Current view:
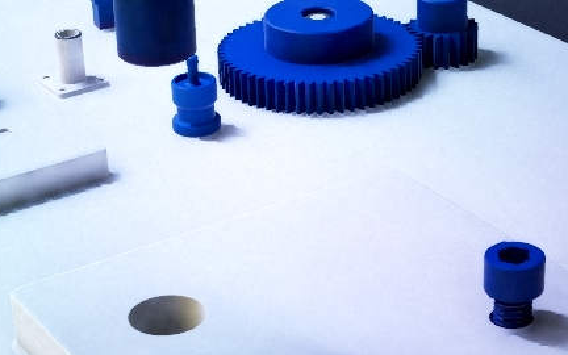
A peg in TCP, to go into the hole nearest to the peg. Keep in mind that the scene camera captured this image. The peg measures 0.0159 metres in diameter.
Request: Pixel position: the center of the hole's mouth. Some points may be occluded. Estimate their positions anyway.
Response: (167,314)
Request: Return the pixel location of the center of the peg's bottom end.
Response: (157,53)
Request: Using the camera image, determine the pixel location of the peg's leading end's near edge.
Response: (158,67)
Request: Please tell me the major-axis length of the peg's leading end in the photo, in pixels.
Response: 80
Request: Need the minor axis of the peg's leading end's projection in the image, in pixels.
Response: 29
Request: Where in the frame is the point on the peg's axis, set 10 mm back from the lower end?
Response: (153,5)
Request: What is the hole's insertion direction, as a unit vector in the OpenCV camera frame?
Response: [0.05, 0.87, 0.48]
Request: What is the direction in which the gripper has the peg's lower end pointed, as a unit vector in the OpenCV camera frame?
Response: [0.04, 0.87, 0.48]
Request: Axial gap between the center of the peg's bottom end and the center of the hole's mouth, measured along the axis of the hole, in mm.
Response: 58.1 mm
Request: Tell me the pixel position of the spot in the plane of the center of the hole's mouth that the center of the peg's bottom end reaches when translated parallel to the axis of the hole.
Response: (178,303)
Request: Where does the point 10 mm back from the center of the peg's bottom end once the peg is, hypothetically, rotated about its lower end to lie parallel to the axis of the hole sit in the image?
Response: (153,5)
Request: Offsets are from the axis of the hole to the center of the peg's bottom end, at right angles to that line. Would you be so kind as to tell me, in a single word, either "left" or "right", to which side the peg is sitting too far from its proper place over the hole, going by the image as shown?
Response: right
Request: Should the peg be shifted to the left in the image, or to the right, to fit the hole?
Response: It should be shifted to the left.
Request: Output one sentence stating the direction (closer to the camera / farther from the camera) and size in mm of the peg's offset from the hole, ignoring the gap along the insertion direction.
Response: The peg is 4.3 mm farther from the camera.
